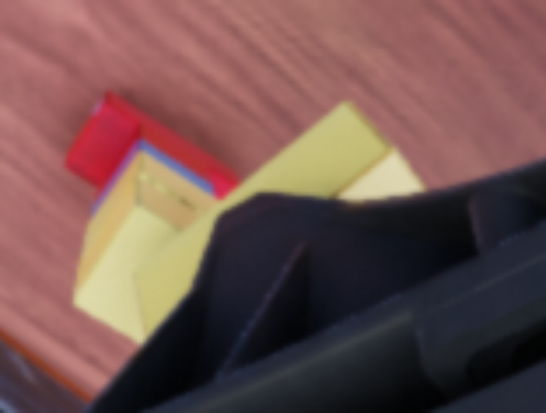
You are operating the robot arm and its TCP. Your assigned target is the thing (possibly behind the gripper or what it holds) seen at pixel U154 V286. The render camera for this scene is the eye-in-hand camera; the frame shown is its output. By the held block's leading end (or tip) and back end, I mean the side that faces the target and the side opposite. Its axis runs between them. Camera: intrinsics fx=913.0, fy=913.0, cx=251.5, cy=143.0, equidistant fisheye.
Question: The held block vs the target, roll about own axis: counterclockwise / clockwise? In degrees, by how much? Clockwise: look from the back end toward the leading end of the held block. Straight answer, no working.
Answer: clockwise, 17°

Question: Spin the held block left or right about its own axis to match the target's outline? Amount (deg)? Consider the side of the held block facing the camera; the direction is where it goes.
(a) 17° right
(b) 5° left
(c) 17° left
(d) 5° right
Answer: c

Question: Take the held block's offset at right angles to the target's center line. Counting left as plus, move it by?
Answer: 30.2 mm

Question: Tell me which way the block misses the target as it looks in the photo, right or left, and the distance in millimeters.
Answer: Right, 30.2 millimeters

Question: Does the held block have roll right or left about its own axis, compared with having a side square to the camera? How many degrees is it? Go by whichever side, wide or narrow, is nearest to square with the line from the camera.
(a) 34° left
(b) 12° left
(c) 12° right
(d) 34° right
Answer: b

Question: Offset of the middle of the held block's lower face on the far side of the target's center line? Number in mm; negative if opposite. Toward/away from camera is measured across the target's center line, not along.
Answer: -9.6

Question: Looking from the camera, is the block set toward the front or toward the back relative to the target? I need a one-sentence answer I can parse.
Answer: It is set toward the front.

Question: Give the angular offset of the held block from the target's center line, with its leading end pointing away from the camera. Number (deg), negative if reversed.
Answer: -11

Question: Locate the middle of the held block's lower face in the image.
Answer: [276, 229]

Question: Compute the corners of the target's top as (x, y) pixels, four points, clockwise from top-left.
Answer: [135, 202], [241, 265], [173, 363], [69, 305]

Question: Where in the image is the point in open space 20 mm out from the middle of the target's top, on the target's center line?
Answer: [157, 318]

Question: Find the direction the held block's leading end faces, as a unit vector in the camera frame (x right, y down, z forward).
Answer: [-0.22, -0.37, 0.90]

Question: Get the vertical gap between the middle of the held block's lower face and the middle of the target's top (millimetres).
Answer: 10.9 mm

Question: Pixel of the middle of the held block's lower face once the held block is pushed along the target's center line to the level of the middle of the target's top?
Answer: [268, 216]

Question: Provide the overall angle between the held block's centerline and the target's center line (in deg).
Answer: 11°
